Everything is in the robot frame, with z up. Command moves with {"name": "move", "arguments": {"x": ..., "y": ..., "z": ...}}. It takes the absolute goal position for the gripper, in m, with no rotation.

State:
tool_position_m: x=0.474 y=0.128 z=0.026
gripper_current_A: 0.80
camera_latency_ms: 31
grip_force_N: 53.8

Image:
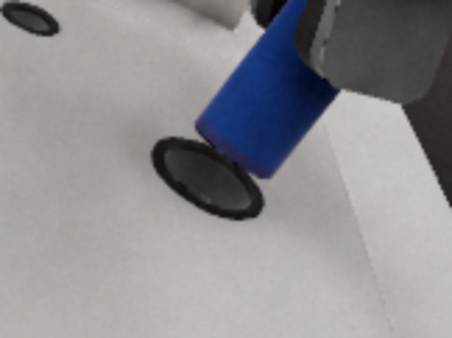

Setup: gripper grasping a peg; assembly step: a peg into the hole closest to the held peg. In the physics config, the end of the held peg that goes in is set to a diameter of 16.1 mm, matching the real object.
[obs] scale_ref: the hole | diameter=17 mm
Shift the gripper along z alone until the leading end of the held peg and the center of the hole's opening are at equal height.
{"name": "move", "arguments": {"x": 0.474, "y": 0.128, "z": 0.019}}
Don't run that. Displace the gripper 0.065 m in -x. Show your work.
Now at x=0.474 y=0.128 z=0.026
Move by x=-0.065 y=0.000 z=0.000
x: 0.474 - 0.065 = 0.409
y: 0.128 + 0.000 = 0.128
z: 0.026 + 0.000 = 0.026
Answer: {"name": "move", "arguments": {"x": 0.409, "y": 0.128, "z": 0.026}}
